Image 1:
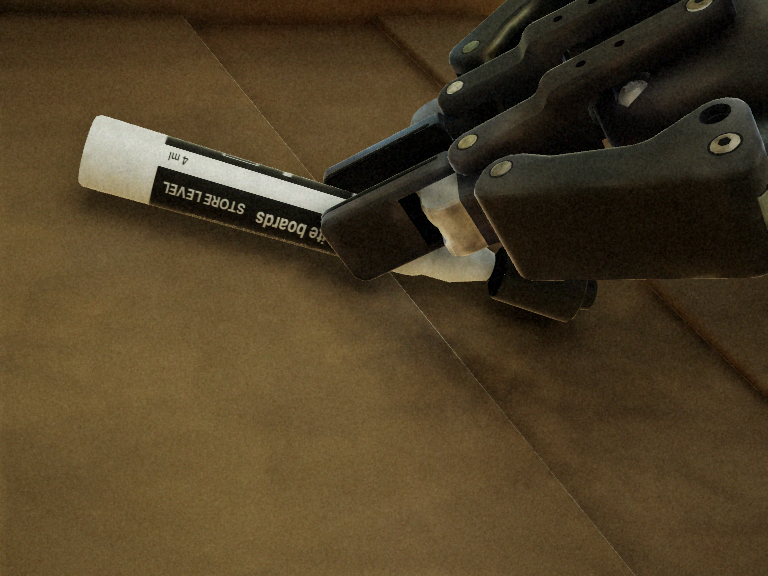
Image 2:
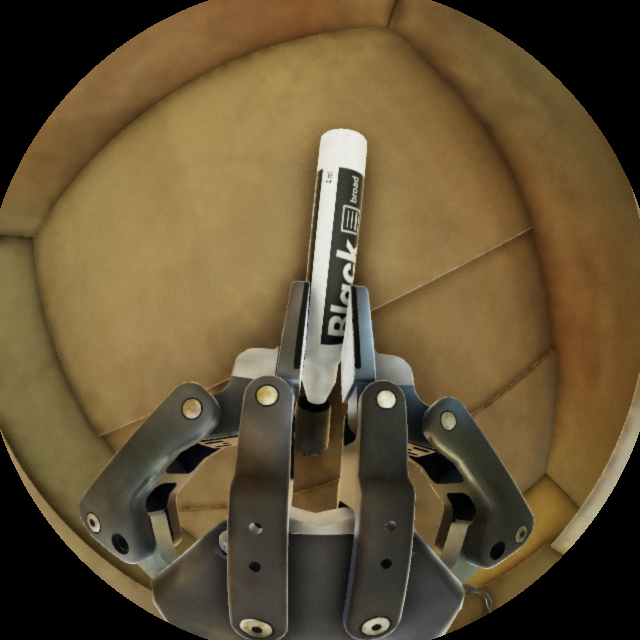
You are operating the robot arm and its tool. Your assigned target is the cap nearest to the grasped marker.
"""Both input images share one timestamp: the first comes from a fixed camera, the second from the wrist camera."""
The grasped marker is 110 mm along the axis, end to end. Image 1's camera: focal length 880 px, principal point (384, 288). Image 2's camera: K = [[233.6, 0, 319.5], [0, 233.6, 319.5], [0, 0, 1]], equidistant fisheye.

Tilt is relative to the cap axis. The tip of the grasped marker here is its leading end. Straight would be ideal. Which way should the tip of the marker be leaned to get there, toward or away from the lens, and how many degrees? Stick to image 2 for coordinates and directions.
Toward the lens, 4°
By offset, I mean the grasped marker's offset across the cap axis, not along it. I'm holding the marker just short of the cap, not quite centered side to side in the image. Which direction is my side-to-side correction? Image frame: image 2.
Leftward.
